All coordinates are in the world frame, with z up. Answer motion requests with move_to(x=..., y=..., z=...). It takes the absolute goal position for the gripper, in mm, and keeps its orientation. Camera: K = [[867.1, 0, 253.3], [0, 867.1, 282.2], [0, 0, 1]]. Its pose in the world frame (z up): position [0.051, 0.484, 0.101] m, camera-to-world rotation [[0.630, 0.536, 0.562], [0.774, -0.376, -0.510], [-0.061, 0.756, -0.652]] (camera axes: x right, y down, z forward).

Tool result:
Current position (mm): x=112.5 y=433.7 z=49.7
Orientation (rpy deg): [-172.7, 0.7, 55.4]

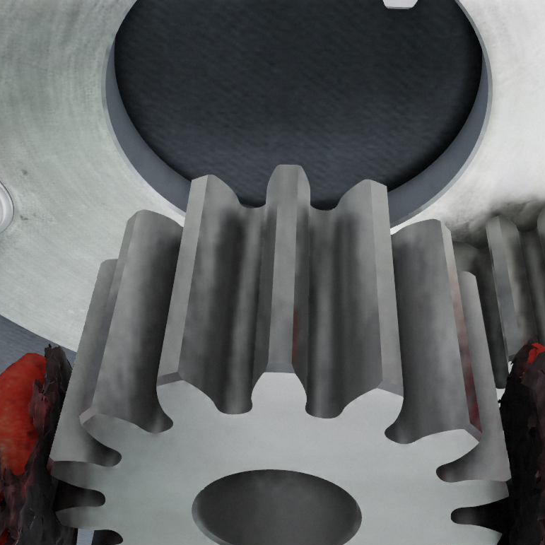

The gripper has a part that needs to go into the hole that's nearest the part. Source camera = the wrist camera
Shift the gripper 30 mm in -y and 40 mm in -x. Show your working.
Now at x=112.5 y=433.7 z=49.7
Move by x=-40.0 y=-30.0 z=0.0
x: 112.5 - 40.0 = 72.5
y: 433.7 - 30.0 = 403.7
z: 49.7 + 0.0 = 49.7
Answer: move_to(x=72.5, y=403.7, z=49.7)

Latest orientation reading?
[-172.7, 0.7, 55.4]

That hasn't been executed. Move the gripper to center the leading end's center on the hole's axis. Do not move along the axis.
move_to(x=109.9, y=435.7, z=49.7)
